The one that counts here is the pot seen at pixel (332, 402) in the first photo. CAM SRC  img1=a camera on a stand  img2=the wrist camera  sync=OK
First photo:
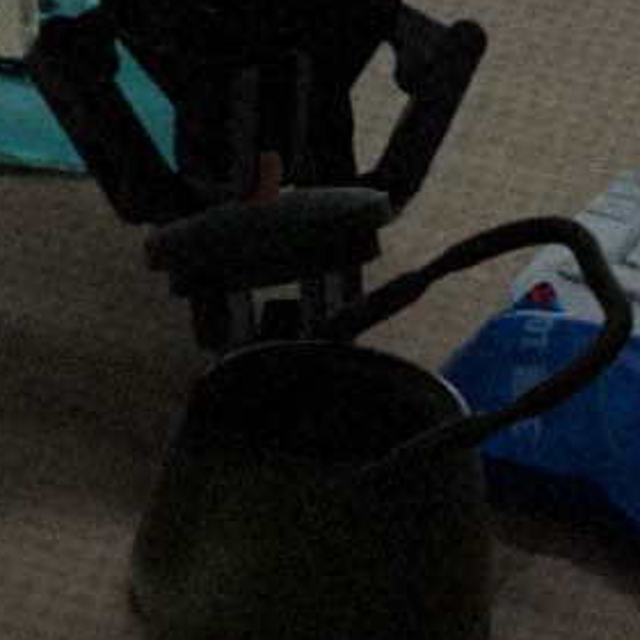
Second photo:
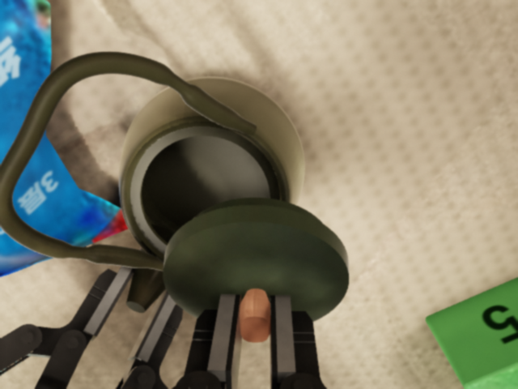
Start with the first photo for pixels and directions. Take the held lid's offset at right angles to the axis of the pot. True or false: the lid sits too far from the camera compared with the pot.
False

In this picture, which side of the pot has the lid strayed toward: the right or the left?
It has strayed toward the left.

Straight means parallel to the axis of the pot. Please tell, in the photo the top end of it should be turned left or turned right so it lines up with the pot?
right

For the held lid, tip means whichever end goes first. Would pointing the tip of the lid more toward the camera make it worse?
Yes

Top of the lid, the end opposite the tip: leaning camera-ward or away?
Away
